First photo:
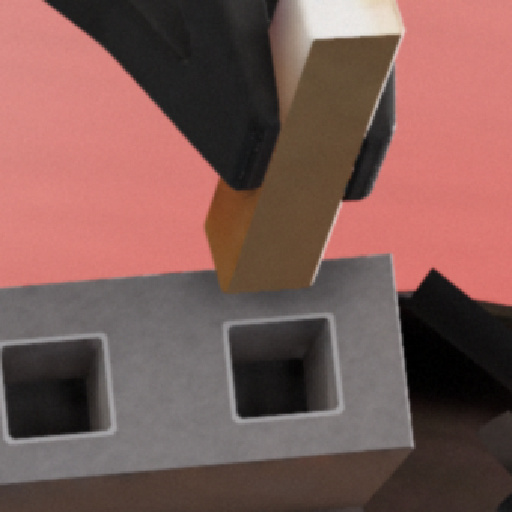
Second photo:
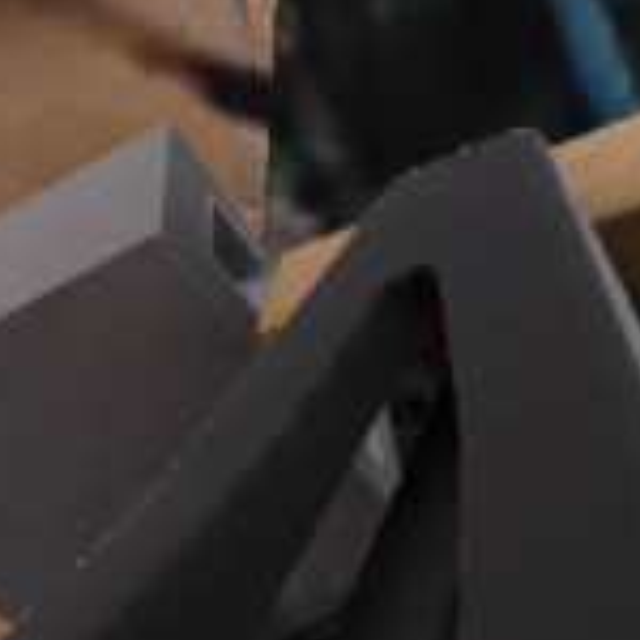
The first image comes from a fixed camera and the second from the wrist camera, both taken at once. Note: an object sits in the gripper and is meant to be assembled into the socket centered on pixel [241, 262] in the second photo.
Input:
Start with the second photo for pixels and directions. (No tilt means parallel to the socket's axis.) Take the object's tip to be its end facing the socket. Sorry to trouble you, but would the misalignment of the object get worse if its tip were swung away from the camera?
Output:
Yes

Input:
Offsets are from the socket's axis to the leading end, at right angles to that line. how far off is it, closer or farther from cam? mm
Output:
closer, 8.9 mm

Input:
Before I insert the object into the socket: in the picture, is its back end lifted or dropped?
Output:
Dropped

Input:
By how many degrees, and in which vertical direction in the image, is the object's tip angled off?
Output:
5° up

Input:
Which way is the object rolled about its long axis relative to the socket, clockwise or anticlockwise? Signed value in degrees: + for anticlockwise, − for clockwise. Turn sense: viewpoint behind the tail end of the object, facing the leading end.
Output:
3

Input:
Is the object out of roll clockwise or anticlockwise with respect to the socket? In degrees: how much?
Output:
Anticlockwise, 3°
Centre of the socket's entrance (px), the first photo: (283, 367)
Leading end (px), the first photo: (257, 257)
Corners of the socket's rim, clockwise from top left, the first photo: (227, 326), (329, 317), (339, 409), (237, 418)
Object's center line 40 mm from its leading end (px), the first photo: (331, 43)
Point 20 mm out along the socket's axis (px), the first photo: (301, 338)
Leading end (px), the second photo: (304, 321)
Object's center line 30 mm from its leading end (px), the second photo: (573, 234)
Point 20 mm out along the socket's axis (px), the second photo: (400, 178)
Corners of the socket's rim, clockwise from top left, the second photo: (211, 197), (267, 270), (271, 327), (210, 252)
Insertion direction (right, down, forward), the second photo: [-0.88, 0.44, 0.18]
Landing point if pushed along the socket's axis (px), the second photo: (255, 346)
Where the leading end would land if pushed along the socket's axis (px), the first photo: (252, 266)

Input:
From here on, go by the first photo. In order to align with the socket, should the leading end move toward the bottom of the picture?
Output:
Yes

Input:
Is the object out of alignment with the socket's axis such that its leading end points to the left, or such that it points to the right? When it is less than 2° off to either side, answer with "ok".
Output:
Left

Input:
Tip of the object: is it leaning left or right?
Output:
Left.
